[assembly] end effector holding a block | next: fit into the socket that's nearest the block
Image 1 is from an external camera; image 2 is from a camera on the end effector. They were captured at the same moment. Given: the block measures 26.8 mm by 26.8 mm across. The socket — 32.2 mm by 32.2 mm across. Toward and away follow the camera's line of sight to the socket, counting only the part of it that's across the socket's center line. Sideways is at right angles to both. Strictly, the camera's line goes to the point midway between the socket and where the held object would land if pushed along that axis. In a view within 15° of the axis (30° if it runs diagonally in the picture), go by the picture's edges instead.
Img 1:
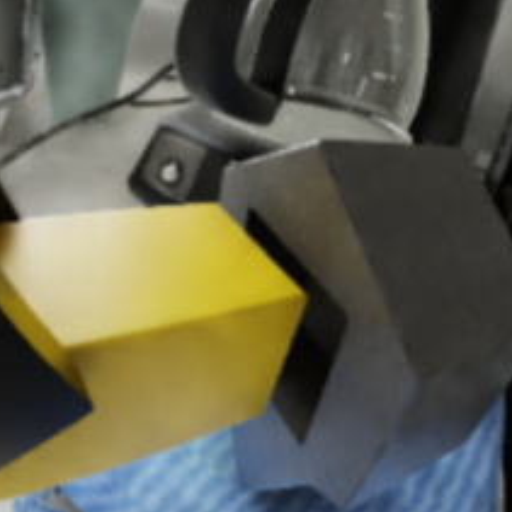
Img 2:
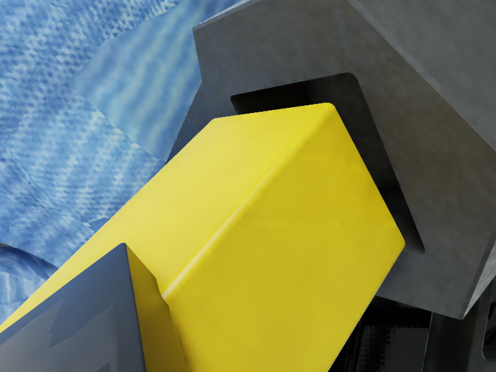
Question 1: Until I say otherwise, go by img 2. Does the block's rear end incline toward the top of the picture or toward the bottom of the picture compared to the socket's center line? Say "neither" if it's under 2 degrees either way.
down
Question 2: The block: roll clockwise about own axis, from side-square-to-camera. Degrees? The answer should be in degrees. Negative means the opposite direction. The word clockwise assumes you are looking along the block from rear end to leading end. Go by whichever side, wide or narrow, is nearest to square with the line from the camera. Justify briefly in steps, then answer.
Across its leading end, its midline runs from (265, 108) to (341, 234)
Square to the camera, that would run from (241, 124) to (372, 229)
So it's rolled about 34° clockwise
Final answer: 34
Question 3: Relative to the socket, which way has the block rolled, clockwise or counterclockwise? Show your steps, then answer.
Across its leading end, its midline runs from (265, 108) to (341, 234)
Matched to the socket, that would run from (263, 108) to (343, 235)
So it's rolled about 2° clockwise
Final answer: clockwise
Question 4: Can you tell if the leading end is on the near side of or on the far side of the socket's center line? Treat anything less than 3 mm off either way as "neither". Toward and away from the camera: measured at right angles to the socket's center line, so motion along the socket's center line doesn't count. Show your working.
Img 2: leading end at (306, 176), socket at (319, 168)
Img 1: leading end at (240, 308), socket at (274, 327)
Let g be the gap along the axis, d the offset away from img 2's camera, and s the offset downward in img 2
s ≈ -0.5 mm
In img 2 it looks 2.3 mm out along the axis: 0.83 g + 0.56 d = 2.3
In img 1 it looks -4.4 mm across the axis (down is positive): 0.94 d + 0.35 s = -4.4
Solving: g = 5.8 mm, d = -4.5 mm
Final answer: near side
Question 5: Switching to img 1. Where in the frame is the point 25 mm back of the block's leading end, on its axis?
(96, 340)
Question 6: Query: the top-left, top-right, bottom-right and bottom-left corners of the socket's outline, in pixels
(249, 204), (349, 316), (302, 448), (229, 333)
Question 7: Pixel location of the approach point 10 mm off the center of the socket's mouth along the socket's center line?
(221, 339)
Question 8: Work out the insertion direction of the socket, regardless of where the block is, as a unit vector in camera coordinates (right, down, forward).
[0.82, -0.11, 0.57]
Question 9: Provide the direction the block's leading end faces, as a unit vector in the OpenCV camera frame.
[0.72, -0.11, 0.69]
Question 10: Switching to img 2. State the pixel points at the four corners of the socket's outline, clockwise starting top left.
(228, 96), (353, 70), (427, 255), (296, 231)
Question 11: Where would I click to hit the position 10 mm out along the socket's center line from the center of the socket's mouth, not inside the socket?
(280, 201)
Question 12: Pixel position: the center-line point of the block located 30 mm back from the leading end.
(185, 324)
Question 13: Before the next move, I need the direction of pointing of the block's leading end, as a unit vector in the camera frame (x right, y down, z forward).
[0.59, -0.67, 0.46]
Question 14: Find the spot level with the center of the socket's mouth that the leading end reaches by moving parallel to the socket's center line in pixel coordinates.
(329, 156)
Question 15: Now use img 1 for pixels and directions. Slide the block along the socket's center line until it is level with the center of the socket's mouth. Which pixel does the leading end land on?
(271, 302)
